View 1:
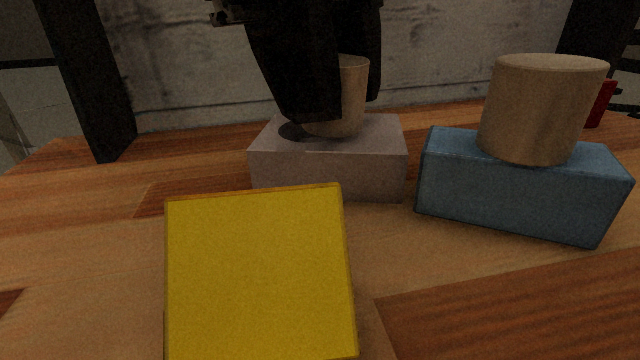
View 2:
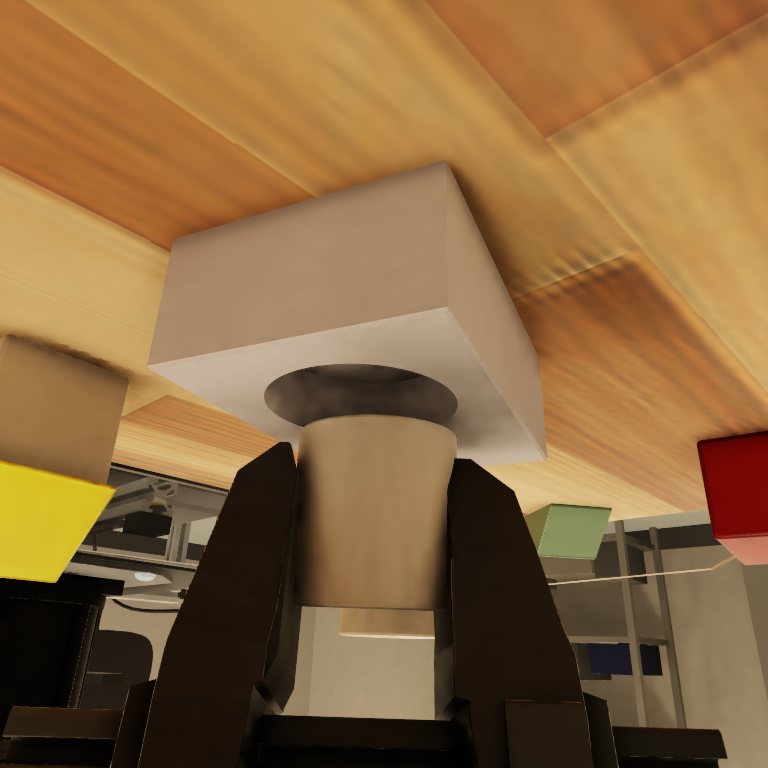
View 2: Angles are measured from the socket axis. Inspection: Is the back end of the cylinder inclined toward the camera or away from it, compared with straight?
The back end is inclined 4.0° away from the camera.

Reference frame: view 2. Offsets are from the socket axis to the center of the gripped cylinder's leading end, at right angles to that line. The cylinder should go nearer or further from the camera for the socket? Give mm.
Nearer, 9.1 mm.

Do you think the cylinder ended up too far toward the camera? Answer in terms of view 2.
No

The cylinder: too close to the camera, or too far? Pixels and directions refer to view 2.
Too far

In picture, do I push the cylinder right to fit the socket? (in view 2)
No
